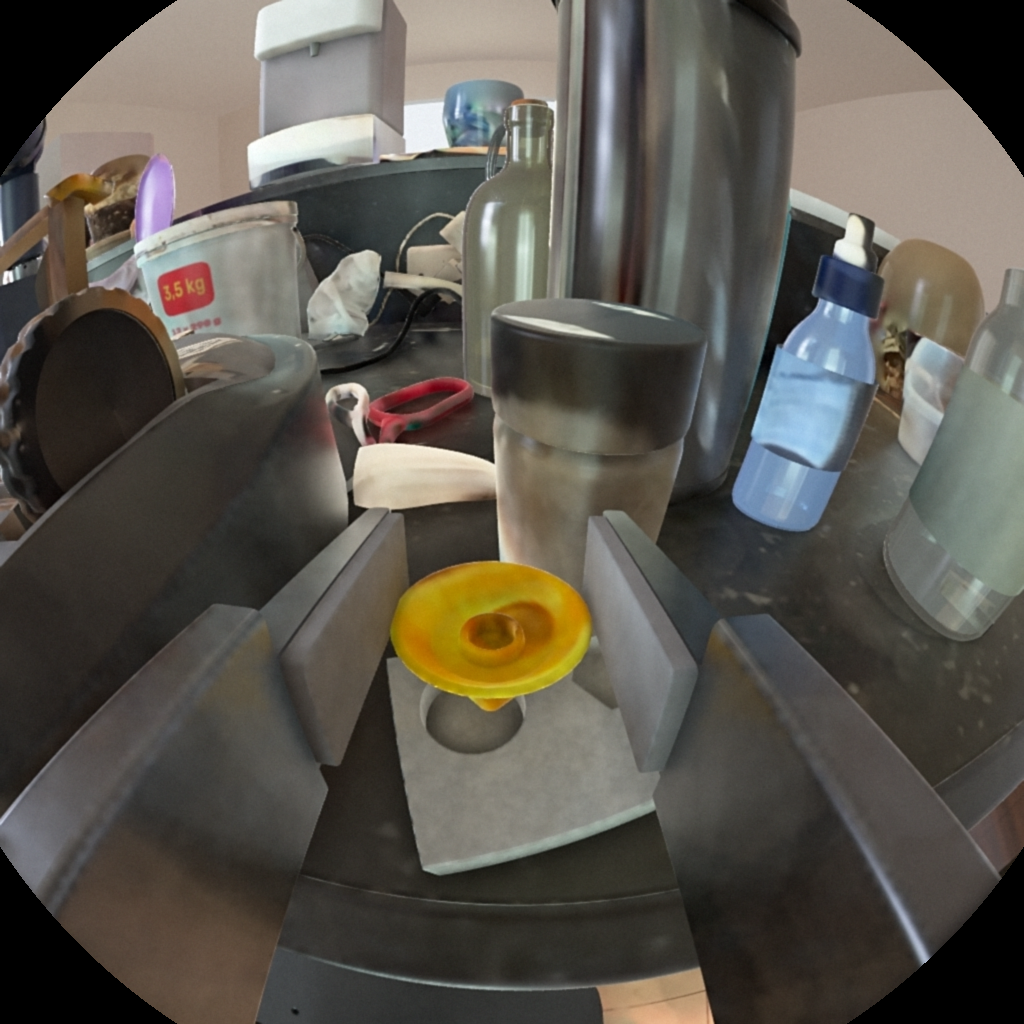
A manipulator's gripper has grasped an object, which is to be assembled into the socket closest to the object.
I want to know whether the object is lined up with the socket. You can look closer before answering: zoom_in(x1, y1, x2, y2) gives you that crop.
zoom_in(390, 530, 680, 820)
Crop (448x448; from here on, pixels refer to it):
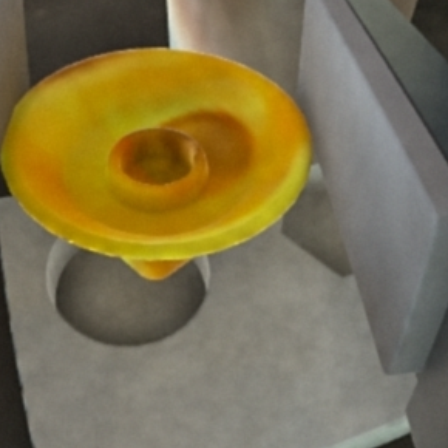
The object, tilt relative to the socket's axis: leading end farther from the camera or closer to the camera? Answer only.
Closer
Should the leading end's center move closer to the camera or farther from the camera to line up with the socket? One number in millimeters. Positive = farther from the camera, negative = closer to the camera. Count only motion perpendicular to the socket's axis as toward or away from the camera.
2
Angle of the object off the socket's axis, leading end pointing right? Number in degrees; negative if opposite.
-1
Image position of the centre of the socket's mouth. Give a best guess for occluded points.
(127, 271)
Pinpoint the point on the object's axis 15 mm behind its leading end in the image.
(156, 145)
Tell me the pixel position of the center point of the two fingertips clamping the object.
(162, 36)
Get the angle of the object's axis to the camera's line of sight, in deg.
41°
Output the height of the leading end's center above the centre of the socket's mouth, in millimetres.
19 mm
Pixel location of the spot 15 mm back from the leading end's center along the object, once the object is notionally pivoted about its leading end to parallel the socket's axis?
(155, 163)
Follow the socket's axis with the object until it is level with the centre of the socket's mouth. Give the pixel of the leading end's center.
(159, 282)
